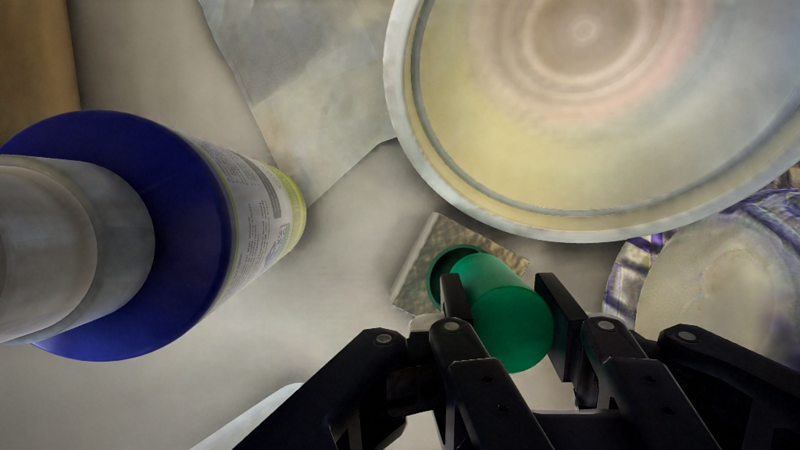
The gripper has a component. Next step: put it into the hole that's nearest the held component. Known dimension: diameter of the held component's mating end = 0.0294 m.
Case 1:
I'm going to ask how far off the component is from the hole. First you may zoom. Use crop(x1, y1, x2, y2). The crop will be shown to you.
crop(390, 180, 560, 350)
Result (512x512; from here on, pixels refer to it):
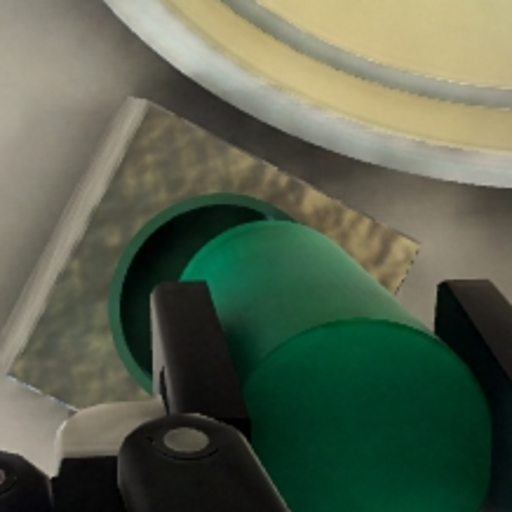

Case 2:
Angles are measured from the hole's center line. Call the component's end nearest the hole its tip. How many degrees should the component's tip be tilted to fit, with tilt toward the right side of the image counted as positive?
-6°

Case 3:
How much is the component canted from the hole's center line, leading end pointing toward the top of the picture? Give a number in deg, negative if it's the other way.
3

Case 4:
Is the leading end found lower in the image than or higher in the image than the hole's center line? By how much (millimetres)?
Lower, 0.6 mm

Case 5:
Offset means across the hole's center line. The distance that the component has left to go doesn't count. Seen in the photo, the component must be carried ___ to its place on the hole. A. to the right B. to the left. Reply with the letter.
B

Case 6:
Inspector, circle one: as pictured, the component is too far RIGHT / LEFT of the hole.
Right

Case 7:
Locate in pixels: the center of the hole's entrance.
[221, 306]

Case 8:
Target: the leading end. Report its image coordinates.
[269, 315]

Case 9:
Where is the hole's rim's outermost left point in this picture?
[119, 307]

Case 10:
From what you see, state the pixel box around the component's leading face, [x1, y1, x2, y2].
[171, 219, 366, 410]

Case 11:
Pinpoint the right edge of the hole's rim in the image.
[321, 304]

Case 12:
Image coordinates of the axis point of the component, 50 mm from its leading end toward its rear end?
[342, 425]

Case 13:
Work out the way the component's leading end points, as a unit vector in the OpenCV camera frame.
[0.01, -0.12, 0.99]

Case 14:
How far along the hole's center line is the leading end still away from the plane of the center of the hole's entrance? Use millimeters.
5.3 mm

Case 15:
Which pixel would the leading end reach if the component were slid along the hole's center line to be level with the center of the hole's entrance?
[260, 309]

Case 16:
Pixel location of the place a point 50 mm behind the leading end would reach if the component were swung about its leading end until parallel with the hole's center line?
[385, 399]

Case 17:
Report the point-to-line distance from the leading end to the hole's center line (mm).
6.1 mm
